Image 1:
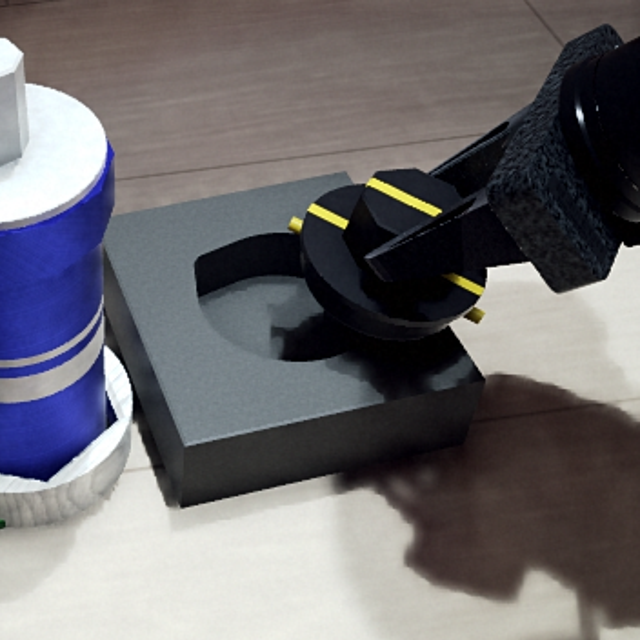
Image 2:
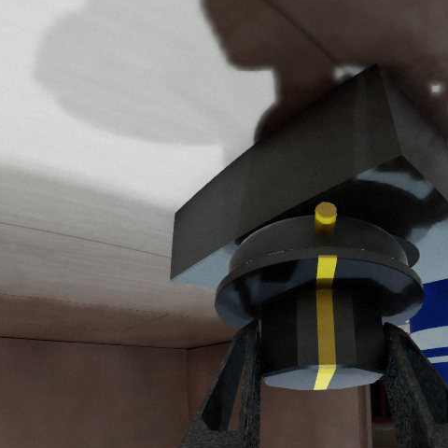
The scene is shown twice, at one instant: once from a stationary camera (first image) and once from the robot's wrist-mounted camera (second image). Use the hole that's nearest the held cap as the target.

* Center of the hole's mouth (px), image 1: [289, 293]
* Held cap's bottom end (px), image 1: [378, 280]
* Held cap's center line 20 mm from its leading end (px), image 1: [394, 248]
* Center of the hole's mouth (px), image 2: [340, 264]
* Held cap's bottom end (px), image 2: [317, 265]
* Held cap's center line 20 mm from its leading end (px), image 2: [320, 312]
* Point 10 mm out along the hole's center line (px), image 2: [341, 283]
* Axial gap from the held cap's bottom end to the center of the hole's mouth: 12.0 mm
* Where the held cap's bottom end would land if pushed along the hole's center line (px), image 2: [316, 238]
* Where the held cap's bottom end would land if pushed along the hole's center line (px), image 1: [373, 300]
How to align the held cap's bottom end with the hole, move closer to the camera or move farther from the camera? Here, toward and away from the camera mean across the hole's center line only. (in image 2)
Farther
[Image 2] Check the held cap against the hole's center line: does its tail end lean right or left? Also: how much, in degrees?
0°
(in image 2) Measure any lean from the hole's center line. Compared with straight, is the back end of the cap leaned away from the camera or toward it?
Toward the camera
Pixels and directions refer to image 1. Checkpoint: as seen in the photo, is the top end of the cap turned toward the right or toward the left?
right
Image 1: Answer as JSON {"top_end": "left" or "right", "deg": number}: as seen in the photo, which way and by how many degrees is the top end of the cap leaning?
{"top_end": "right", "deg": 10}
